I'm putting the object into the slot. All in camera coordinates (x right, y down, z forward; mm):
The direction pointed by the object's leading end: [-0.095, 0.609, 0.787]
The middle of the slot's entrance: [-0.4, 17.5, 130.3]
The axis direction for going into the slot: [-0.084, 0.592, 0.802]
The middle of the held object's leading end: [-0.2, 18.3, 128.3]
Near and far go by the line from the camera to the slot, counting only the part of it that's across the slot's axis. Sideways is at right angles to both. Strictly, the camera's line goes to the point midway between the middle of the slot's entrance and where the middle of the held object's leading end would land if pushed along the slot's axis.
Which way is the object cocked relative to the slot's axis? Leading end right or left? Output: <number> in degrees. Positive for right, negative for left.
0
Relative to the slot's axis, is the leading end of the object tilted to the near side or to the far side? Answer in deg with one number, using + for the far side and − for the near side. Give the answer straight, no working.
-1
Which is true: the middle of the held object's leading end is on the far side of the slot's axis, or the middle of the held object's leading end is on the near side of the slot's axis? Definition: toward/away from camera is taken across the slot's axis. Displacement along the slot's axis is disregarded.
Near side
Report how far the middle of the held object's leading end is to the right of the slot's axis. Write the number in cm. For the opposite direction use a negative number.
0.04
